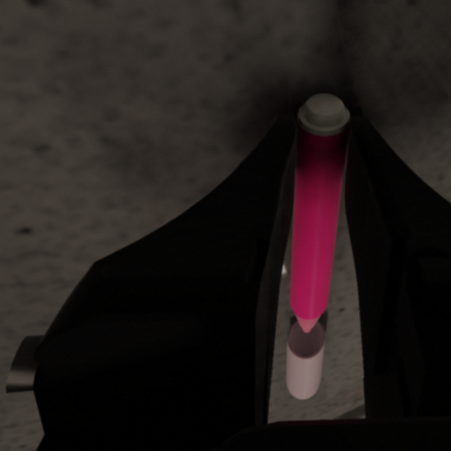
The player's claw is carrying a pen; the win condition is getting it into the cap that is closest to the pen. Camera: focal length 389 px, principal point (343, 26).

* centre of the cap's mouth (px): (306, 336)
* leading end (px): (306, 329)
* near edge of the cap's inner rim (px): (304, 356)
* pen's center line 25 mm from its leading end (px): (309, 294)
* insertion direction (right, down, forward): [-0.08, 0.89, 0.44]
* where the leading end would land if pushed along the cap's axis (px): (306, 331)
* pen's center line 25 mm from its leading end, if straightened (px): (308, 294)

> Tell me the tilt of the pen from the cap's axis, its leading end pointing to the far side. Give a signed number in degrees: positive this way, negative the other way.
0

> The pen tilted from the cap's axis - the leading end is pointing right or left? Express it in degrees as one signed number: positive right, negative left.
0

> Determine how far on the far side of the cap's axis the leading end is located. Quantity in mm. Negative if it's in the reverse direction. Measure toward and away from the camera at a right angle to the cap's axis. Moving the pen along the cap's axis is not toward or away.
2.0

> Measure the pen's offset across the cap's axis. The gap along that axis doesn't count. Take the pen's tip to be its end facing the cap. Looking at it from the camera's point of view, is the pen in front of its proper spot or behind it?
behind
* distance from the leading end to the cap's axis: 2.0 mm
